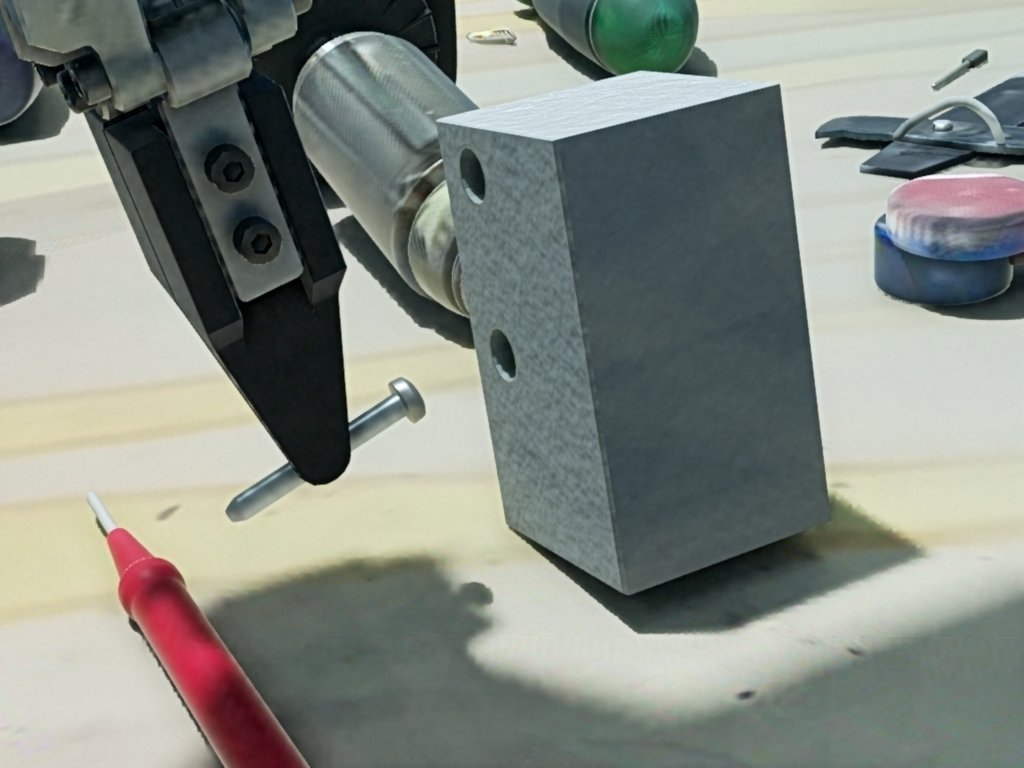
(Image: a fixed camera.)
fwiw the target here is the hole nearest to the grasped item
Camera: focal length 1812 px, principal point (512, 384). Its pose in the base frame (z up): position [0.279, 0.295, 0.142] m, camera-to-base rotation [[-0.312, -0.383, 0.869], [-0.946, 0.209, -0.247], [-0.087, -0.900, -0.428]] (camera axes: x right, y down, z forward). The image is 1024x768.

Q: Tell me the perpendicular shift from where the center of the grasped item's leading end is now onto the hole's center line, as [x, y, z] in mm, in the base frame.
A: [2.5, 0.4, 0.6]
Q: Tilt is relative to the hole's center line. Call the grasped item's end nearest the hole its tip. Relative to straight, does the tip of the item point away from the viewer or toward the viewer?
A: toward
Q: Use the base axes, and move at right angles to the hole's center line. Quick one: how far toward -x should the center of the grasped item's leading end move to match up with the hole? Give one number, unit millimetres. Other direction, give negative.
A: -2.5
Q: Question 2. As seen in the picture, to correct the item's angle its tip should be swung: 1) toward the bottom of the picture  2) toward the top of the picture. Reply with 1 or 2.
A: 1
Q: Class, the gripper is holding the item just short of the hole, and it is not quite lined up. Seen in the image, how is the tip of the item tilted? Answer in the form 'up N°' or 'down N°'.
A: up 16°
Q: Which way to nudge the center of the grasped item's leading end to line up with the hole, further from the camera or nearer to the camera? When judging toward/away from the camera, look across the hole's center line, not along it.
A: Further
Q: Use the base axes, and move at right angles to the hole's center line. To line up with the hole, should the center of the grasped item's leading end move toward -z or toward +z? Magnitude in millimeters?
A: +z, 0.6 mm
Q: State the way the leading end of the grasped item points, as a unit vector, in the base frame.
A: [0.14, -0.94, 0.32]
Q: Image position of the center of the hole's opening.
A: (502, 355)
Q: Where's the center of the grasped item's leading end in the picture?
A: (417, 393)
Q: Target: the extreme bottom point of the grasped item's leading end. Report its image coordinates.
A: (430, 413)
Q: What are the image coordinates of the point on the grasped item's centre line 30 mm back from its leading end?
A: (240, 509)
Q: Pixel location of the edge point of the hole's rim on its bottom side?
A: (510, 381)
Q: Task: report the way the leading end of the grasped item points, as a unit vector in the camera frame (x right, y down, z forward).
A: [0.82, -0.54, 0.21]
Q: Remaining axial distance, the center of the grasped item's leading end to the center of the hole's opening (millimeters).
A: 15.3 mm
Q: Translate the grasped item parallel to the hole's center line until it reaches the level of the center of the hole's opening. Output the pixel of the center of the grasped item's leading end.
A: (511, 364)
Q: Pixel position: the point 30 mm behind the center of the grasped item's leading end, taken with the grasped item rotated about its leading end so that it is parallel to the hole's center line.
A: (219, 452)
